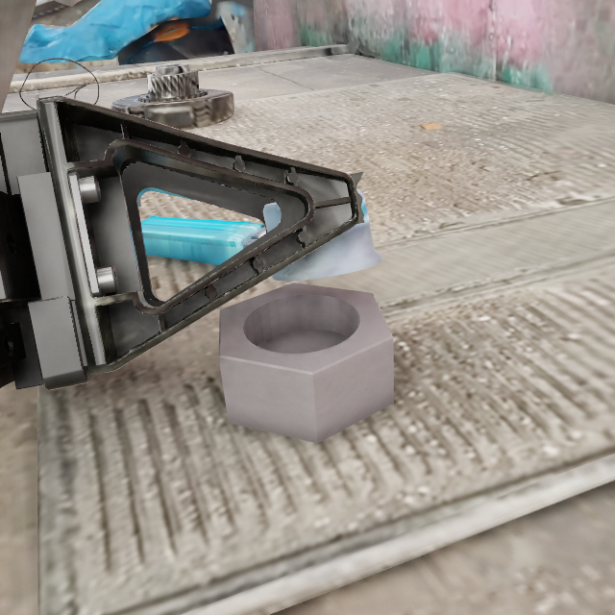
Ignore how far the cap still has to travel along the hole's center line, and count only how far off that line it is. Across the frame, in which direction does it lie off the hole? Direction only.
right

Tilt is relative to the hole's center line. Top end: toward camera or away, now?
away

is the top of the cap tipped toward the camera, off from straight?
no

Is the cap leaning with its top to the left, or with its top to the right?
Top to the left

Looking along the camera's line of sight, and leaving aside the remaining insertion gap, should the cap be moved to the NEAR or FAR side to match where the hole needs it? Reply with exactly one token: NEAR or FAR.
NEAR
